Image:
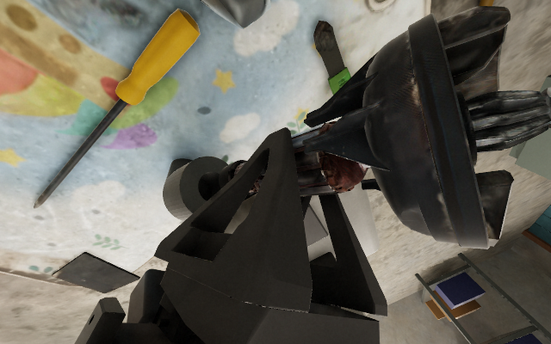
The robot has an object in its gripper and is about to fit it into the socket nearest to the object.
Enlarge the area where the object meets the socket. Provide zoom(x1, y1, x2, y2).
zoom(150, 60, 340, 250)
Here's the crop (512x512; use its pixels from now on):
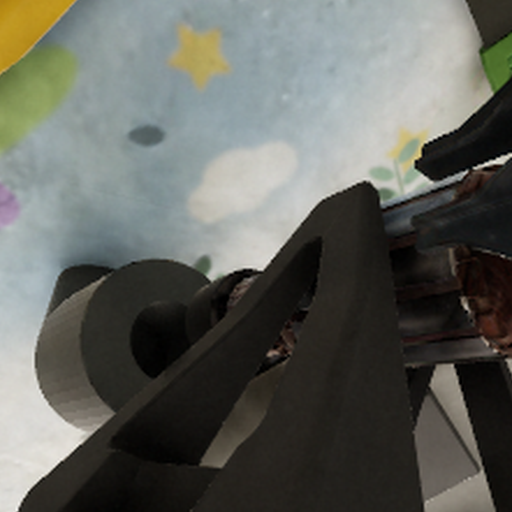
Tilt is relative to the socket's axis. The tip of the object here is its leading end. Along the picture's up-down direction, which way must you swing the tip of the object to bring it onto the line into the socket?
Downward
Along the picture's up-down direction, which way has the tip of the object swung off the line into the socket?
Upward
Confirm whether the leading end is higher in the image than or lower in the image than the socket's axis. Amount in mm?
0 mm
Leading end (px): (222, 324)
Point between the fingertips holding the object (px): (402, 244)
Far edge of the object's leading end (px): (255, 314)
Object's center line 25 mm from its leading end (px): (271, 313)
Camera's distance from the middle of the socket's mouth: 18.8 cm
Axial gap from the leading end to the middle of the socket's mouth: 32 mm
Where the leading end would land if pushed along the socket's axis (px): (170, 341)
